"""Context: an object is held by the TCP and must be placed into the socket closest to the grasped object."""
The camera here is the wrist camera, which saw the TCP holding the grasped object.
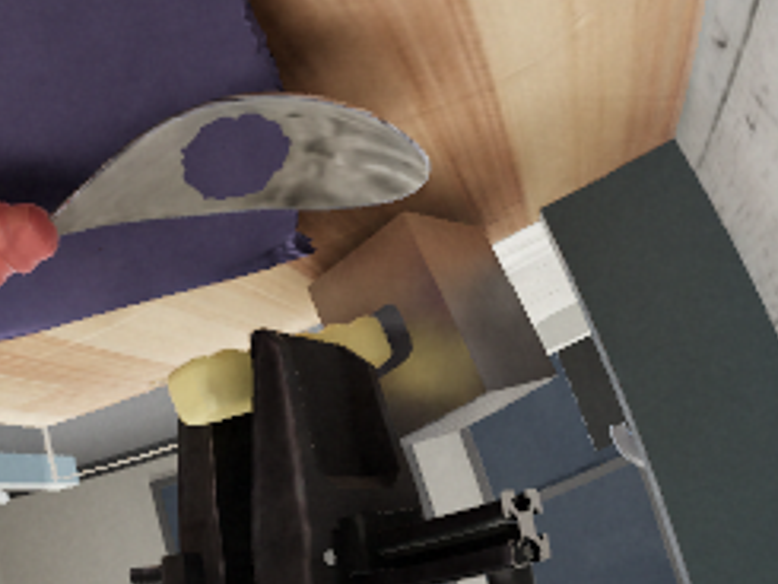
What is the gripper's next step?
Tilt the object's tail end 8° up in the image, pivoting on its leading end. Move the object 2.4 mm closer to the camera. Then push it straight in.
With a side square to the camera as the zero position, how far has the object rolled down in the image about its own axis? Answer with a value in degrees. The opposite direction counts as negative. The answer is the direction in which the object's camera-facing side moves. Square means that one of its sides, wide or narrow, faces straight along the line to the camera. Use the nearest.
-13
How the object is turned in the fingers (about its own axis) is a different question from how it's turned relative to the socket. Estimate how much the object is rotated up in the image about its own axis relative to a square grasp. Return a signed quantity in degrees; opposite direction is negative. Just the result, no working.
4
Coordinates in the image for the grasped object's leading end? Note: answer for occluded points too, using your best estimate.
(368, 346)
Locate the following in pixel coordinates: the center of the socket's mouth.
(380, 343)
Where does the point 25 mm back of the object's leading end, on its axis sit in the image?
(297, 365)
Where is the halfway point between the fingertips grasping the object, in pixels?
(262, 364)
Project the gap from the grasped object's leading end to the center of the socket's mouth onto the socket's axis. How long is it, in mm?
1.7 mm
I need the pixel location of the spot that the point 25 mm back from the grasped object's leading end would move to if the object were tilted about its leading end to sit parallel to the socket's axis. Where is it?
(294, 349)
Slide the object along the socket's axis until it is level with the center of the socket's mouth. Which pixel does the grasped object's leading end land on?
(372, 345)
